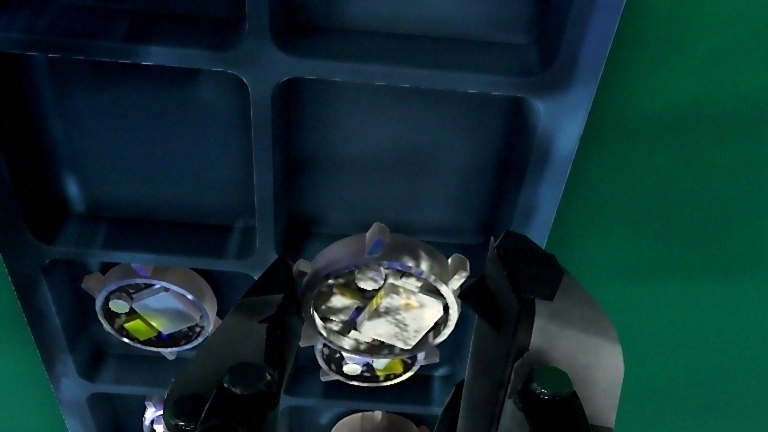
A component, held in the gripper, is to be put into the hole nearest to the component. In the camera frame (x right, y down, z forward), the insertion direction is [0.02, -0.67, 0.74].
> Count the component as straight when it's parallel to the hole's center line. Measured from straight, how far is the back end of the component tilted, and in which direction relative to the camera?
2°, away from the camera

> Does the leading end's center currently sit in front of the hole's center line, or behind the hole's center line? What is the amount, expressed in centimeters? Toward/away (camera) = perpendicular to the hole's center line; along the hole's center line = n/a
behind, 0.79 cm

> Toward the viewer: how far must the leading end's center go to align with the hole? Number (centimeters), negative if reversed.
0.79

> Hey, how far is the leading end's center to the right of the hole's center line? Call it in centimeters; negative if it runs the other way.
-0.32

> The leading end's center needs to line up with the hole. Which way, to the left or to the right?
right

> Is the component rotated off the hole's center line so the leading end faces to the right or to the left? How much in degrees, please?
0°
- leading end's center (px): (381, 282)
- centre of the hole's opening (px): (396, 189)
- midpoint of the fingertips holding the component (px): (381, 293)
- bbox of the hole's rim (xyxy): [272, 75, 545, 279]
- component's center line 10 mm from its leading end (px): (380, 315)
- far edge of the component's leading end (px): (380, 328)
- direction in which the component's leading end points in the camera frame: [0.03, -0.69, 0.73]
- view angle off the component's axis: 49°
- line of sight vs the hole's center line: 40°
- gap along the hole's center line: 2.53 cm
